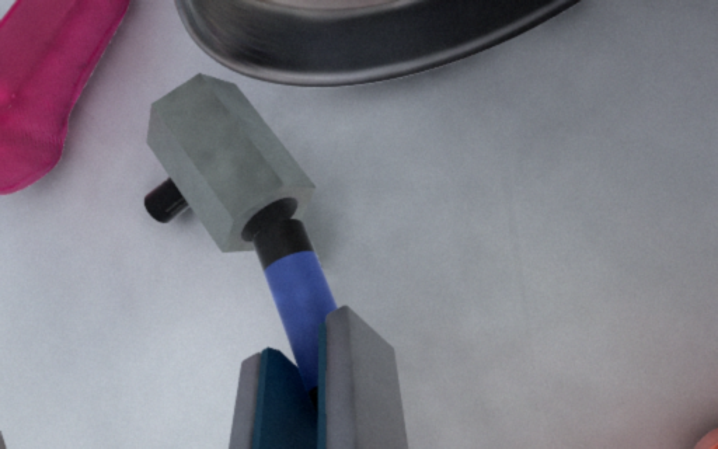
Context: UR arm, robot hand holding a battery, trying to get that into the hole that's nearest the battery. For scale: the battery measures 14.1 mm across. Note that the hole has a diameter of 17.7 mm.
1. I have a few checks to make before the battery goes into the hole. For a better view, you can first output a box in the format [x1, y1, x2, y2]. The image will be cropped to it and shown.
[220, 160, 420, 360]
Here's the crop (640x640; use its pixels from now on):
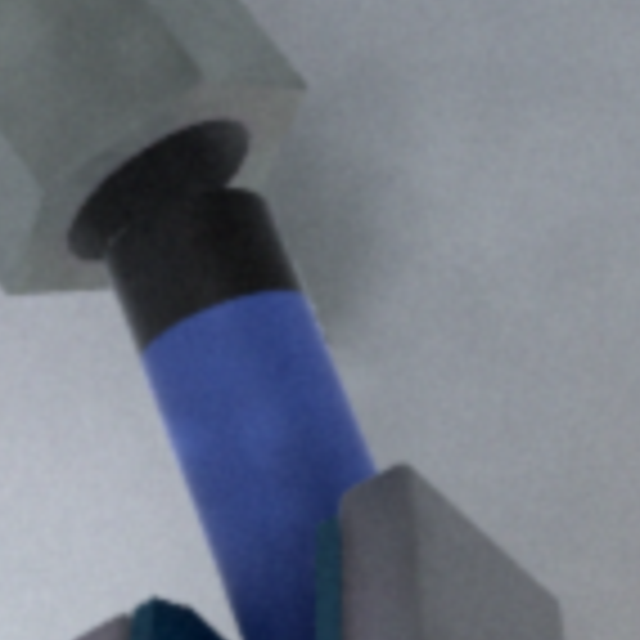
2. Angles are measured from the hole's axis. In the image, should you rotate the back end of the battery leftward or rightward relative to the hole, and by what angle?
Rightward, 14°
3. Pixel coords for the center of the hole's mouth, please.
x=160, y=191
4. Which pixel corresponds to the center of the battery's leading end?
x=179, y=215
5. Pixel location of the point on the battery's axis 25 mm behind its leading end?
x=289, y=497
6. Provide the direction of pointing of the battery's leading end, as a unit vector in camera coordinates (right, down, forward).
[-0.38, -0.86, 0.33]
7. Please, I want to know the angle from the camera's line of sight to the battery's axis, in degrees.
68 degrees
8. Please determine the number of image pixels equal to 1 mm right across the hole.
12.2
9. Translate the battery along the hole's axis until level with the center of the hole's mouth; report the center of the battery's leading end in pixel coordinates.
x=153, y=179
